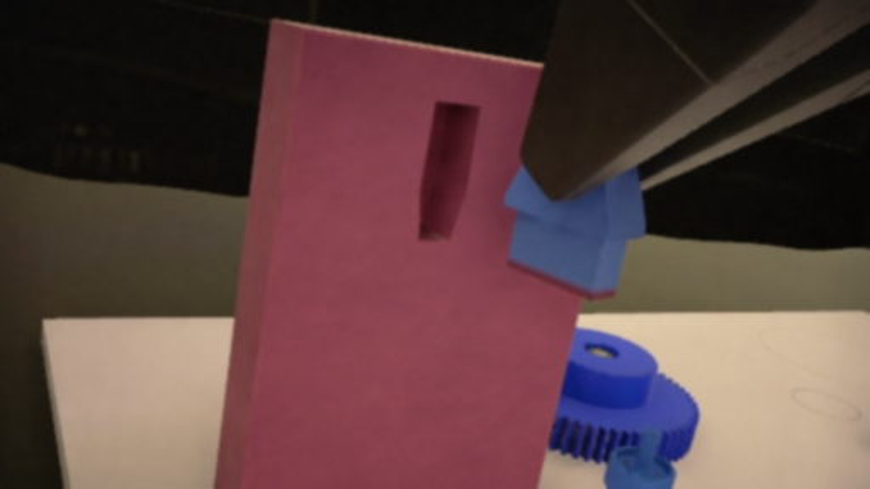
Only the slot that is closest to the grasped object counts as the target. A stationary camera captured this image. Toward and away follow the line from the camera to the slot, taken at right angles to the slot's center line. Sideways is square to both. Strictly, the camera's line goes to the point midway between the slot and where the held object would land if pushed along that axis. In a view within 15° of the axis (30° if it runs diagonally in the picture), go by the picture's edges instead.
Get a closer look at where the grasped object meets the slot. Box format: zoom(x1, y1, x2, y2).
zoom(330, 0, 650, 320)
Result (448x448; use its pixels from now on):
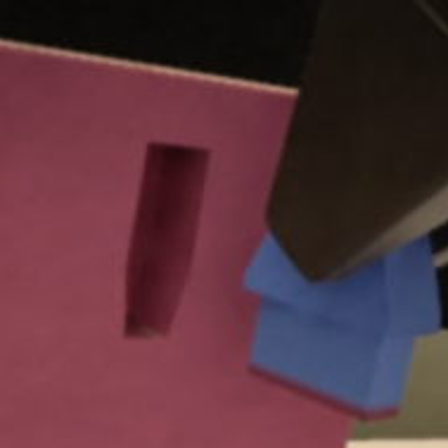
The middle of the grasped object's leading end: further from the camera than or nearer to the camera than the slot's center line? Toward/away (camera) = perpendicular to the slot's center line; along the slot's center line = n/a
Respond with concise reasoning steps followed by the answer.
Leading end at (272, 265), slot at (163, 244)
Gap along the axis ≈ 22.4 mm
Pushed straight in, it lands at (184, 223)
Its miss has a component of 10.1 px further from the camera
Scale that way ≈ 6.25 px/mm
Offset = 10.1 / 6.25 = 1.6 mm
=> further
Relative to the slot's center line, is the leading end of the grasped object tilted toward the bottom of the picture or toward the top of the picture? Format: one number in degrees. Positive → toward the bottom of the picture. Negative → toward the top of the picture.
6
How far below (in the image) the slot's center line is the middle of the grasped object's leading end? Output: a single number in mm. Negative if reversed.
-3.8
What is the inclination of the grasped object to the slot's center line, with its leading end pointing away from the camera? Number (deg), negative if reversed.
-14
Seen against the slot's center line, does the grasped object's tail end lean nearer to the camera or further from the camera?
further
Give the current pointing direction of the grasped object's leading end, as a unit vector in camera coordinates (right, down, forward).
[-0.66, -0.28, 0.70]
